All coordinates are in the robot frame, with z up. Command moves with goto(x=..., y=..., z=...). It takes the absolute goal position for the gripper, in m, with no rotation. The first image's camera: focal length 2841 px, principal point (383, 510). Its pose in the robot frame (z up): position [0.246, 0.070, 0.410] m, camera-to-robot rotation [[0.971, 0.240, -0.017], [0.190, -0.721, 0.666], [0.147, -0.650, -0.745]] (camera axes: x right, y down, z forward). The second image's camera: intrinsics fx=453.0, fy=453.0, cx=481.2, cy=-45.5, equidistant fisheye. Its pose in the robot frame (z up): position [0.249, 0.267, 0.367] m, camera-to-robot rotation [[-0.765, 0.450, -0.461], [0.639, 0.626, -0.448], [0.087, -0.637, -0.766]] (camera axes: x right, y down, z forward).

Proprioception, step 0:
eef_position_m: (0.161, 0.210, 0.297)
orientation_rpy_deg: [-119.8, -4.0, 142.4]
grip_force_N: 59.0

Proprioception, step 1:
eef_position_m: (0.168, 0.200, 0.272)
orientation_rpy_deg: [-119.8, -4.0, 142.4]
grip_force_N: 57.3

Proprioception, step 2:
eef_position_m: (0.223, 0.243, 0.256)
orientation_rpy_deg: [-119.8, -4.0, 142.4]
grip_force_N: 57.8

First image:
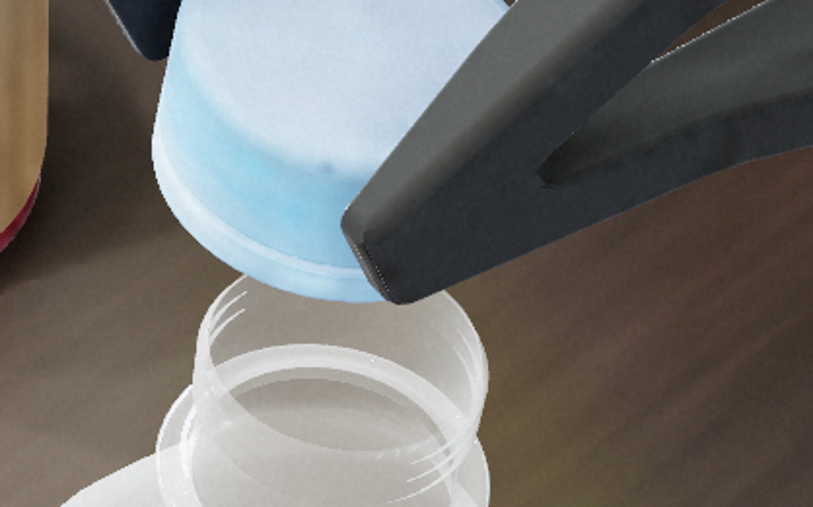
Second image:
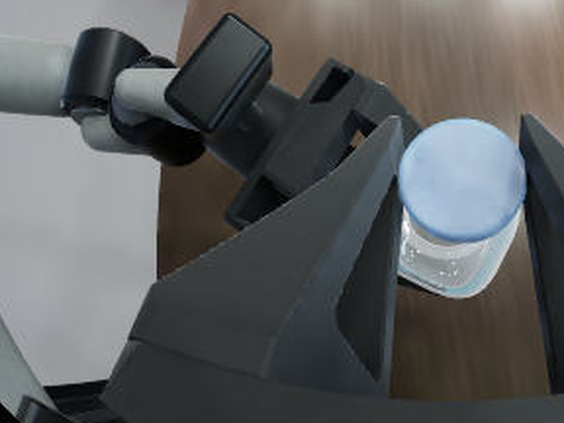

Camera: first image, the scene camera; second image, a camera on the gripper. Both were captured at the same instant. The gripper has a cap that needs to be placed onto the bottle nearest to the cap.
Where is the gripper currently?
(0.223, 0.243, 0.256)
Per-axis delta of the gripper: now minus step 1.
(0.055, 0.043, -0.016)
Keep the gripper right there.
goto(x=0.223, y=0.243, z=0.256)
